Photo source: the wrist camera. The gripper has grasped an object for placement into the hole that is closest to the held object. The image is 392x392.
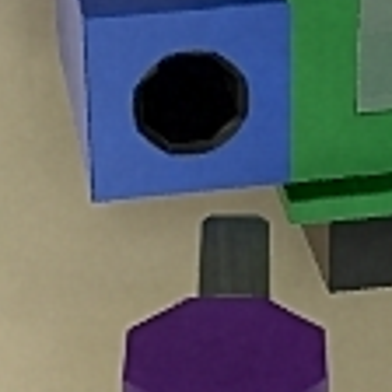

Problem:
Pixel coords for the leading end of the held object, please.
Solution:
(235, 236)
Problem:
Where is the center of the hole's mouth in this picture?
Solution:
(191, 103)
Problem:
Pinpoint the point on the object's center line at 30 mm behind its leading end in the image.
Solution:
(233, 384)
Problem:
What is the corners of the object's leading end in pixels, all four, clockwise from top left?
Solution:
(204, 210), (264, 210), (264, 261), (205, 262)
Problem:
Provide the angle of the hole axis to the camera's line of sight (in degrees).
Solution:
29 deg
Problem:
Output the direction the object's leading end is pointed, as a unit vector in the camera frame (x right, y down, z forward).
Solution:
[0.00, -0.46, 0.89]
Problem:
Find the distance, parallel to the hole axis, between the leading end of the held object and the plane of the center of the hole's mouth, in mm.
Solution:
34.4 mm
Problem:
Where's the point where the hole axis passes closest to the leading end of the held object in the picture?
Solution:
(237, 235)
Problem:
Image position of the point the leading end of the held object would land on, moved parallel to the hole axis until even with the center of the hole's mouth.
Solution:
(189, 104)
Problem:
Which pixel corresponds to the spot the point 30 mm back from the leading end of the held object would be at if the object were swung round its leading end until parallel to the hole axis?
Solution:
(286, 385)
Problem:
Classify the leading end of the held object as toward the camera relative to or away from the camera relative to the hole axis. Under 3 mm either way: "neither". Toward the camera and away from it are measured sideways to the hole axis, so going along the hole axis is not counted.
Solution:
neither
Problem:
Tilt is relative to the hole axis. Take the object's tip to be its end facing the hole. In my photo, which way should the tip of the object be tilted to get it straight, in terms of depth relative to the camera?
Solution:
Toward the camera
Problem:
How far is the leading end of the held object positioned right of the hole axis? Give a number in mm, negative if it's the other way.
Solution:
-0.3
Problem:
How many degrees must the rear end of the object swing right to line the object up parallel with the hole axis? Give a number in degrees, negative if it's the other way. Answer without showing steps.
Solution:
10
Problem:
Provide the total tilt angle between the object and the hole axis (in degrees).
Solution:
11 deg
